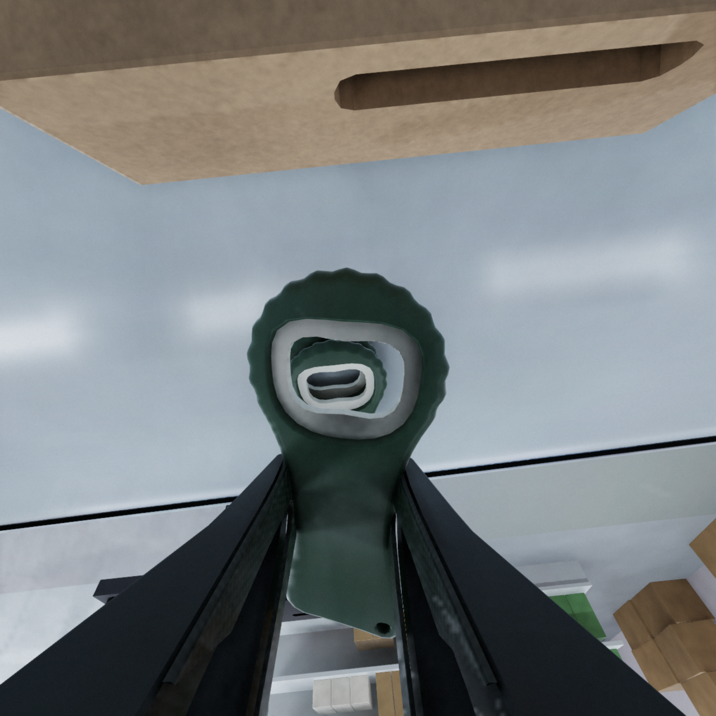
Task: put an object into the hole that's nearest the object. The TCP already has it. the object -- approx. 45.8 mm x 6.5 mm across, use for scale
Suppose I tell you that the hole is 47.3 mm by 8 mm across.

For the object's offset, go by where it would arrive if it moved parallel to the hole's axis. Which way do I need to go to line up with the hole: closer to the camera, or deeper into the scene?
Closer to the camera.
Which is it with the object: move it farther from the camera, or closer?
Move it closer to the camera, 15.8 mm.
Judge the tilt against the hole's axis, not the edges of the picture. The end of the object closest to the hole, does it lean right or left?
It leans right.
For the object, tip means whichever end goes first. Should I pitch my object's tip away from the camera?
Yes.
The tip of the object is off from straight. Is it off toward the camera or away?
toward
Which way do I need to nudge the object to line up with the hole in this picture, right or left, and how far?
Right, 28.5 mm
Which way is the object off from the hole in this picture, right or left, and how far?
Left, 28.5 mm
